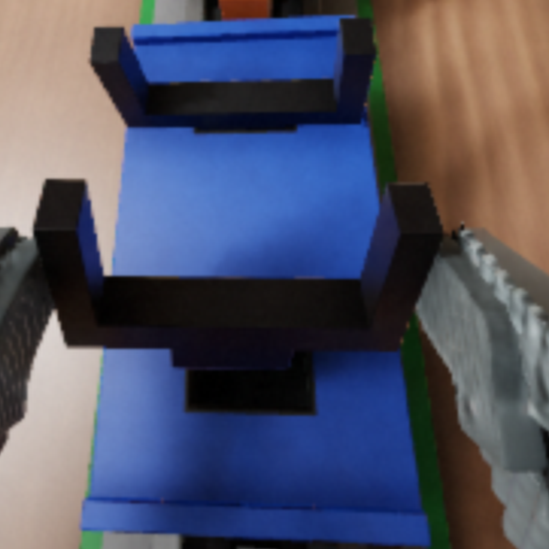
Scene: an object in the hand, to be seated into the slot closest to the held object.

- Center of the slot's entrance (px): x=248, y=374
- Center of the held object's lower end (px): x=229, y=349
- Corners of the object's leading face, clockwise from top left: x=175, y=326, x=283, y=327, x=287, y=373, x=173, y=371
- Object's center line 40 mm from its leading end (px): x=236, y=217
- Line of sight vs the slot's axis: 4 degrees
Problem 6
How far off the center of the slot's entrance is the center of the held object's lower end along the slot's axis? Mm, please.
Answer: Unclear when looking along the axis: probably 2 to 17 mm. A side view would settle it.
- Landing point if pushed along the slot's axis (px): x=234, y=353
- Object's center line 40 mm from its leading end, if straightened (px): x=201, y=321
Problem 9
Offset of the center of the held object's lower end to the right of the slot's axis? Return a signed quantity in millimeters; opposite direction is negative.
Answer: -3
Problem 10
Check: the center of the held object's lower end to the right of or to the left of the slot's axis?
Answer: Left
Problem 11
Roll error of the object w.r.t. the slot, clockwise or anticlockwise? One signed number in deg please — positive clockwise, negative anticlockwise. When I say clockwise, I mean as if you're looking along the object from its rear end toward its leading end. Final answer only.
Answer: -2
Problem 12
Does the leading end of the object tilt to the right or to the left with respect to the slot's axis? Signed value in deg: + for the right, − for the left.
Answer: -7
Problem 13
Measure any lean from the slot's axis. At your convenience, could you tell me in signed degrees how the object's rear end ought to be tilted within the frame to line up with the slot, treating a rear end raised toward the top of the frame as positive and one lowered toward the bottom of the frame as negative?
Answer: -18°
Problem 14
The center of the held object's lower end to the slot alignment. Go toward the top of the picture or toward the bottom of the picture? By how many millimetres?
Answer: Down, 3 mm
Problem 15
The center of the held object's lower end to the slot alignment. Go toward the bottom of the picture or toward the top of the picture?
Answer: Down
